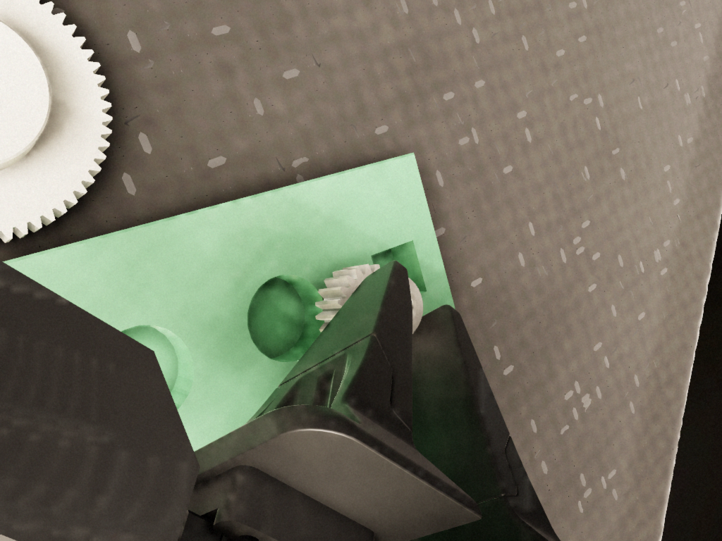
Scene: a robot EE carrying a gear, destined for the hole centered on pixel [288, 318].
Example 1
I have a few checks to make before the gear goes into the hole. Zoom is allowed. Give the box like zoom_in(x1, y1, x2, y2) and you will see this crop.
zoom_in(200, 180, 490, 470)
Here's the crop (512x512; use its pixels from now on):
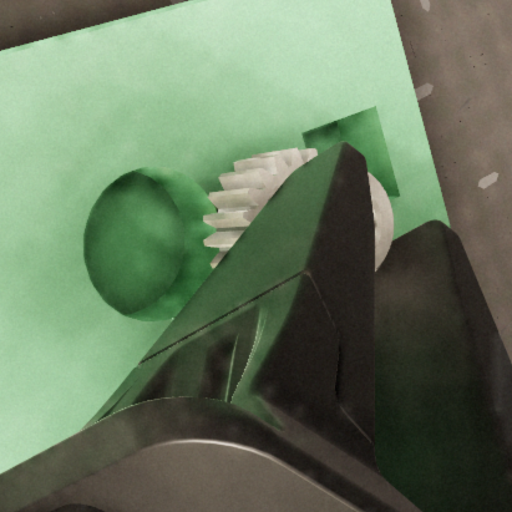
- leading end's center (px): (266, 228)
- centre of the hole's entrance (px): (155, 243)
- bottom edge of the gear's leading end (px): (266, 304)
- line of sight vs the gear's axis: 36°
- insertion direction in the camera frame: [-0.55, 0.04, 0.83]
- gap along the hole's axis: 9.2 mm
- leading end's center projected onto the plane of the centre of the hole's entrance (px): (235, 228)
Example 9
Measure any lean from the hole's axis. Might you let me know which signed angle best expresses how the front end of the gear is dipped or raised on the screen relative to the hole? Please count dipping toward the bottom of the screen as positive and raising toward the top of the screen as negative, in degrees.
+3°
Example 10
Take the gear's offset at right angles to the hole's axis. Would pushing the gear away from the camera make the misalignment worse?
Yes
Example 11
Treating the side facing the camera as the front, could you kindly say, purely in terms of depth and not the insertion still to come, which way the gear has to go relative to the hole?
Toward the front
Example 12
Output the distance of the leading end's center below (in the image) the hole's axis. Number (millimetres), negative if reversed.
-2.8
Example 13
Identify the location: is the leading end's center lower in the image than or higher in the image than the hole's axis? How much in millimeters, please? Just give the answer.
higher, 2.8 mm
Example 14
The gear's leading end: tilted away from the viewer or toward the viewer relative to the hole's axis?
toward
